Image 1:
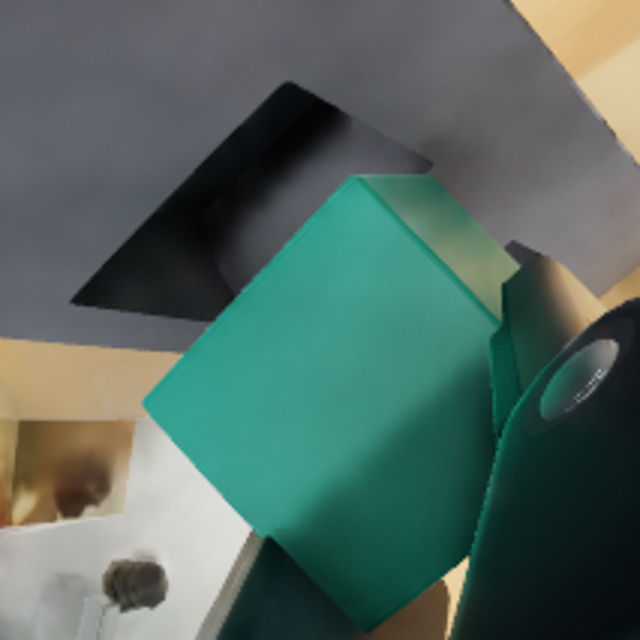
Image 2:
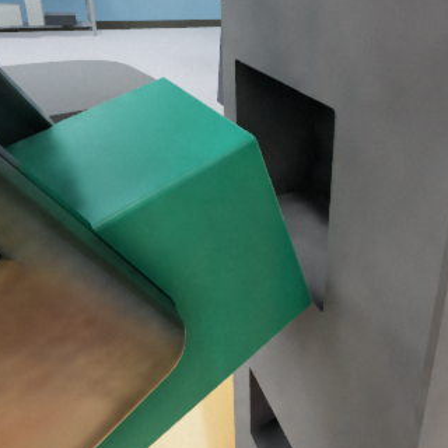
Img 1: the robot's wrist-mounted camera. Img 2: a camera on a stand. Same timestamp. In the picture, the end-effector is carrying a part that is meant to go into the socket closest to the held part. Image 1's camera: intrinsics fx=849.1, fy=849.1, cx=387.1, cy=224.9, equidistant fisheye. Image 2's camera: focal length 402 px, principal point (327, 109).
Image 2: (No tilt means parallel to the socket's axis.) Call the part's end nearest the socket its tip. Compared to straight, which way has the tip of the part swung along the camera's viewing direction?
Toward the camera
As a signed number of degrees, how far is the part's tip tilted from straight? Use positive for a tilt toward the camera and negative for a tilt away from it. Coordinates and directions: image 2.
+5°
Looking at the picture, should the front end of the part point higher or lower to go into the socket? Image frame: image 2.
lower
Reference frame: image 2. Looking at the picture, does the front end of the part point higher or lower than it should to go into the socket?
higher
